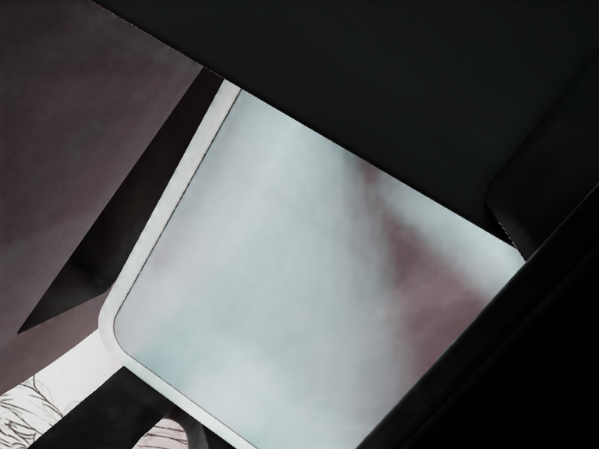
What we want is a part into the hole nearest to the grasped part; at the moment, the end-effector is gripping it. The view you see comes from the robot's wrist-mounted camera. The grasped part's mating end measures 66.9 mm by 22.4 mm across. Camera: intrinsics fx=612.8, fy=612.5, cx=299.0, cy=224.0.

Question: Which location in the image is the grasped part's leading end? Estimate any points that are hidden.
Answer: [194, 172]
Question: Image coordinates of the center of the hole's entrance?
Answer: [176, 159]
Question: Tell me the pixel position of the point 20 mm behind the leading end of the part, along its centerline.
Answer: [291, 240]
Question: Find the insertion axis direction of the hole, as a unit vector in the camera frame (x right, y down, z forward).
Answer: [-0.75, -0.65, 0.09]
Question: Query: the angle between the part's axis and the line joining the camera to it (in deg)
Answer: 76
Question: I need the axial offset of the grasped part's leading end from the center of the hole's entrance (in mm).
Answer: 3.4
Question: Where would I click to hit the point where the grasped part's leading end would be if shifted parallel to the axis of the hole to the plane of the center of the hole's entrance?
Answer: [180, 160]
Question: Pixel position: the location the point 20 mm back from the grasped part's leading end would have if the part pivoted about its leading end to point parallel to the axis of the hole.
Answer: [283, 250]
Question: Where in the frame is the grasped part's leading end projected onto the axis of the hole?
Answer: [191, 172]
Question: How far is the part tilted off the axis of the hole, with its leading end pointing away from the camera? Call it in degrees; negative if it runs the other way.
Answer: -1
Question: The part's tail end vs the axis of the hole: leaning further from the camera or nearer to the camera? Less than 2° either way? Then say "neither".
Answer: neither
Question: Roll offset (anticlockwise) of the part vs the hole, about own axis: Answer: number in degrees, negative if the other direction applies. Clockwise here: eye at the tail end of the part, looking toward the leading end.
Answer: 7
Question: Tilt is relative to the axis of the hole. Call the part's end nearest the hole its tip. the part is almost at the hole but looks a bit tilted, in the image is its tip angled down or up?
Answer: its tip is angled down.
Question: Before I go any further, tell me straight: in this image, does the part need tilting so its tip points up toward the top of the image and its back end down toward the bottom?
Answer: Yes
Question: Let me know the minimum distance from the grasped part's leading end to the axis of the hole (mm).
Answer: 1.6
